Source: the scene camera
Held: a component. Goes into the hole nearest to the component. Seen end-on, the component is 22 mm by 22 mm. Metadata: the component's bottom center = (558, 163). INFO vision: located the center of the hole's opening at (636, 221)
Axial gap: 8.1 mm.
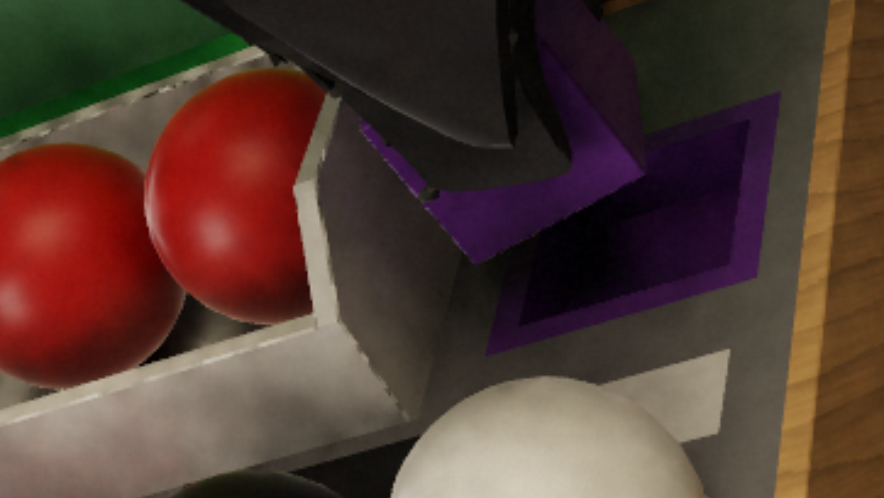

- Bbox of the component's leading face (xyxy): [474, 61, 649, 269]
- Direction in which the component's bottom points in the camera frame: [0.57, 0.68, 0.46]
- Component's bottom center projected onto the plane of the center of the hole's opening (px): (591, 217)
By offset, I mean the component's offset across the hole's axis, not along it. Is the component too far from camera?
Yes
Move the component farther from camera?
No
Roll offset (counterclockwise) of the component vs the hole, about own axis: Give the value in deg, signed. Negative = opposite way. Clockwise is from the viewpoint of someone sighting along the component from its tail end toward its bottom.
11
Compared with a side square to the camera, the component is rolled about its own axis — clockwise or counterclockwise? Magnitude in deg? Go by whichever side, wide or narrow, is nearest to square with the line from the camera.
20° clockwise
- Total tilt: 6°
